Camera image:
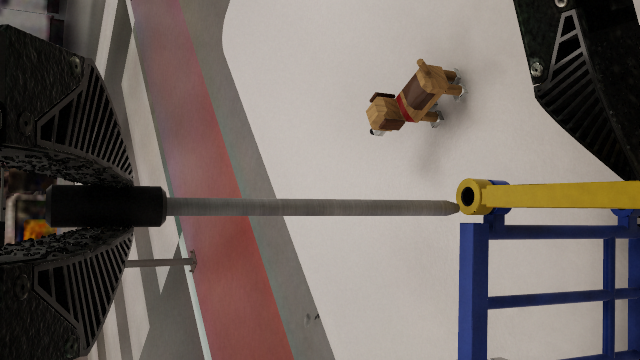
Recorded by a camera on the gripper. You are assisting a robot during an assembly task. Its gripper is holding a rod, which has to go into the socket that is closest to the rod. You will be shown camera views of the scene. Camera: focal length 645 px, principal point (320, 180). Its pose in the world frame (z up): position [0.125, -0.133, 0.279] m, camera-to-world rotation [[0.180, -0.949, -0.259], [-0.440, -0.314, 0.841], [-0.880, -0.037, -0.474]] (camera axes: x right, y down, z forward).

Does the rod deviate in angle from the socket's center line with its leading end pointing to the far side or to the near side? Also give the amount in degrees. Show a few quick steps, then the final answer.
If it were straight, the rod would be seen about 50° from end-on
It's seen about 56° from end-on
Its rear end leans 56 - 50 = 6° to the far side, so its leading end points to the near side
Answer: near side, 6 deg
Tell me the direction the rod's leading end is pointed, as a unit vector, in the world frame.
[0.05, -0.11, -0.99]
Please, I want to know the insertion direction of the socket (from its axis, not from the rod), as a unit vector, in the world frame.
[0.00, 0.00, -1.00]
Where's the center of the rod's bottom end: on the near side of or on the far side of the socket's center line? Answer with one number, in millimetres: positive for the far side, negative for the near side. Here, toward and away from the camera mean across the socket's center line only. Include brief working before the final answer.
Leading end at (457, 208), socket at (467, 196)
Gap along the axis ≈ 2.7 mm
Pushed straight in, it lands at (462, 208)
Its miss has a component of 4.4 px to the far side
Scale that way ≈ 1.76 px/mm
Offset = 4.4 / 1.76 = 2.5 mm
Answer: +2.5
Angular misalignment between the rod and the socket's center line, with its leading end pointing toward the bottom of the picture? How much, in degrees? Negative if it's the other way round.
-1
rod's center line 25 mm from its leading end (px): (399, 207)
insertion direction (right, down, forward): [0.88, 0.04, 0.47]
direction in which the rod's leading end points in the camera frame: [0.93, 0.02, 0.37]
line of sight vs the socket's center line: 49 deg
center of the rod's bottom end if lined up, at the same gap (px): (462, 196)
